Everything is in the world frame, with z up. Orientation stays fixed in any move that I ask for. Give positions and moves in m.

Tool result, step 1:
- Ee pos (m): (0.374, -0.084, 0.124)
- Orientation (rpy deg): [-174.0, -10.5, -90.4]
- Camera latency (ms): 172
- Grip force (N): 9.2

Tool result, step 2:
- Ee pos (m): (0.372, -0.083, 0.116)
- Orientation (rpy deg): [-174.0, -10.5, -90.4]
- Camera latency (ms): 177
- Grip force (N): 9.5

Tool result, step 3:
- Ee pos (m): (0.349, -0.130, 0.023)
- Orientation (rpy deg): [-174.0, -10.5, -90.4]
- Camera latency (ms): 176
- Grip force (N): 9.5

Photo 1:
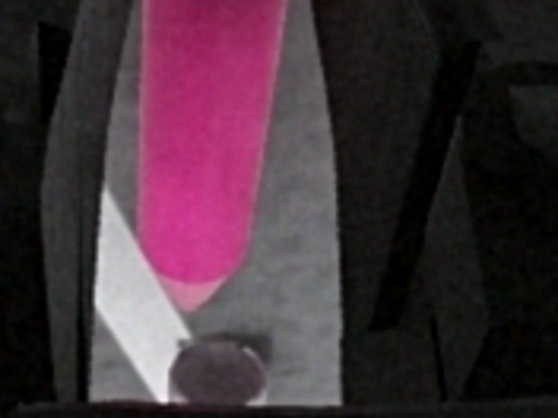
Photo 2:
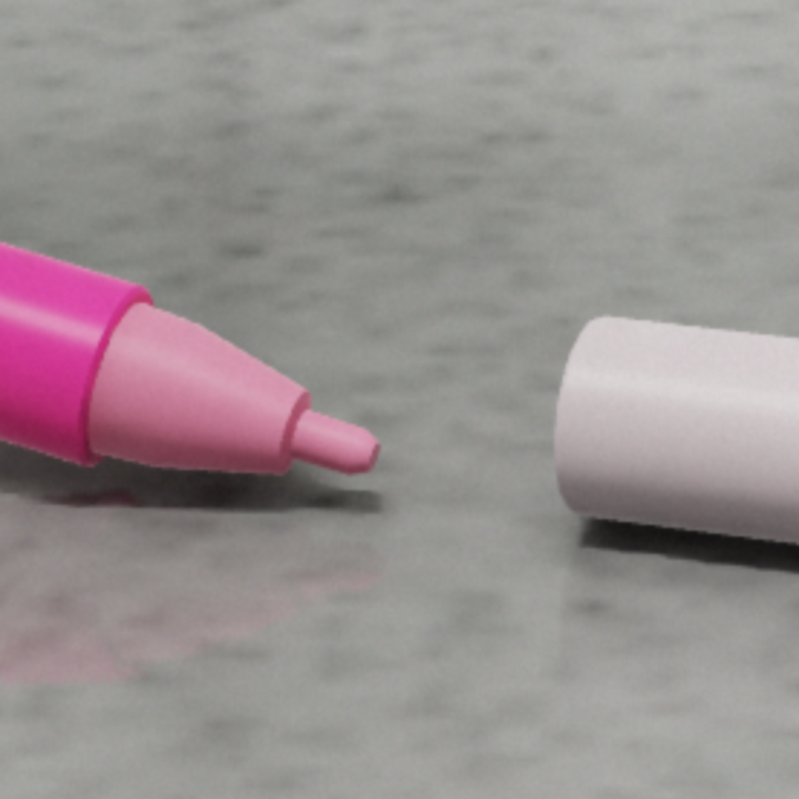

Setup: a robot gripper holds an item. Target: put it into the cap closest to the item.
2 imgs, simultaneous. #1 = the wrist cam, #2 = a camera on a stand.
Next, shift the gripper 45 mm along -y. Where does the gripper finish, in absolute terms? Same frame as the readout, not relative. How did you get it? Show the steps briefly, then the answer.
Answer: Now at (0.349, -0.130, 0.023)
Move by (0.000, -0.045, 0.000)
x: 0.349 + 0.000 = 0.349
y: -0.130 - 0.045 = -0.175
z: 0.023 + 0.000 = 0.023
So: (0.349, -0.175, 0.023)
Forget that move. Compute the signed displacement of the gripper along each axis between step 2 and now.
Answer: (-0.023, -0.047, -0.093)
